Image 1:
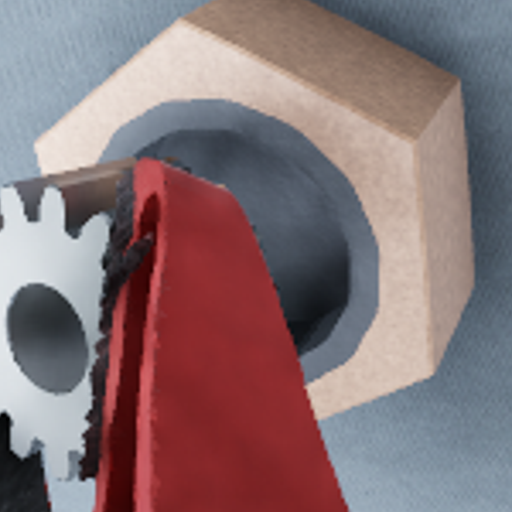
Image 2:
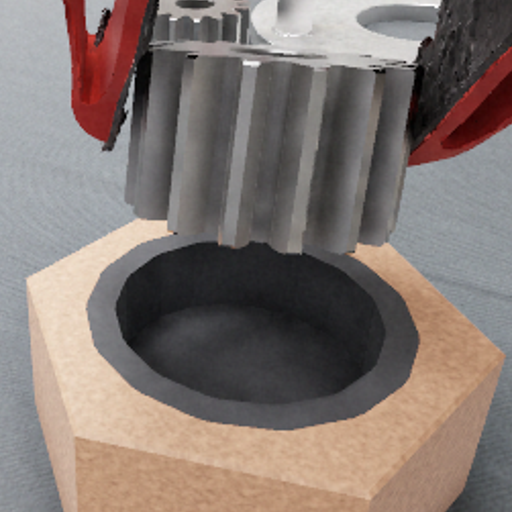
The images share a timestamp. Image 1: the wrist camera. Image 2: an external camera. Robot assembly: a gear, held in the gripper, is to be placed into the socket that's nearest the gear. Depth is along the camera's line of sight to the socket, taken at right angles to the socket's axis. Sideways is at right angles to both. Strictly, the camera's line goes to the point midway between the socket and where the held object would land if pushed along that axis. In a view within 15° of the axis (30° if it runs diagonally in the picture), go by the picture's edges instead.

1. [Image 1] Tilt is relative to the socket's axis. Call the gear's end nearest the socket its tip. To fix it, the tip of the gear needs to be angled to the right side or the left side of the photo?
It needs to be angled to the left side.

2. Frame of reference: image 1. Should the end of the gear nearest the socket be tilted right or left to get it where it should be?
left

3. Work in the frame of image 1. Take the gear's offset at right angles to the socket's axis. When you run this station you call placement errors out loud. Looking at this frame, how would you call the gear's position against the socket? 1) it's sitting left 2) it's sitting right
1

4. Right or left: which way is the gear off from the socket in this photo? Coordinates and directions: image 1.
It's off to the left.

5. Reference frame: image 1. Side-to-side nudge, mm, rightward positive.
2.7 mm

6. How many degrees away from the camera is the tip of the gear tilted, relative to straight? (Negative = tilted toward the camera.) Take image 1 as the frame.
4°

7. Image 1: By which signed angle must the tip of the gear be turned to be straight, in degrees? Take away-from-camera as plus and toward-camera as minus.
-4°

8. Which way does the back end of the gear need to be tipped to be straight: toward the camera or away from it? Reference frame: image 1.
The back end needs to be tipped away from the camera.
